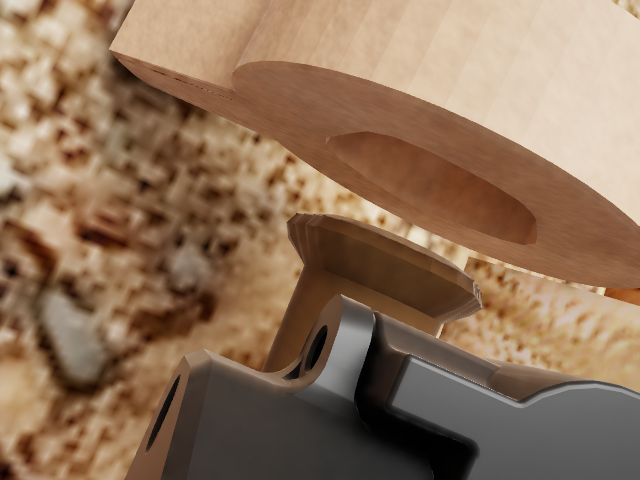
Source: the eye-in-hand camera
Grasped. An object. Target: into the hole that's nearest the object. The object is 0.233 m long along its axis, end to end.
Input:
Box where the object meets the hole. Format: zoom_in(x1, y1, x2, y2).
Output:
zoom_in(250, 20, 640, 410)
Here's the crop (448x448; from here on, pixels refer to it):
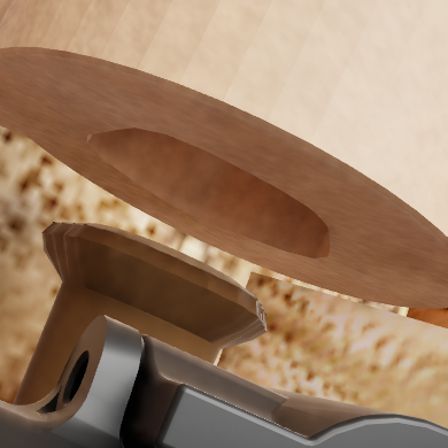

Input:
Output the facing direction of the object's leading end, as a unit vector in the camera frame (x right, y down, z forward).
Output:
[0.40, -0.91, 0.10]

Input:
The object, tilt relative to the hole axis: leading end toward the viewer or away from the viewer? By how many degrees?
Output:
1 deg toward

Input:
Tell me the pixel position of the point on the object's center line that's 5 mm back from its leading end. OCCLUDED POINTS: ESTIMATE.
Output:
(158, 273)

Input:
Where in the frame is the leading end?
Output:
(167, 252)

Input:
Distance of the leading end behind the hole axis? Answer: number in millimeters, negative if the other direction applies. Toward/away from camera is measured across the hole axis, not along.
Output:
+7.1

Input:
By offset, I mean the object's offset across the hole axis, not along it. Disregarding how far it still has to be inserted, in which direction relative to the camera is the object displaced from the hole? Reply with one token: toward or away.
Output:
away

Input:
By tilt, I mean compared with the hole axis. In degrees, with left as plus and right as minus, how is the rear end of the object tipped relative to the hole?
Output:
-3°

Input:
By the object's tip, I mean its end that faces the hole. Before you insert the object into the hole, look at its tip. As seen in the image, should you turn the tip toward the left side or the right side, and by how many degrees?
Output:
The right side, 3 degrees
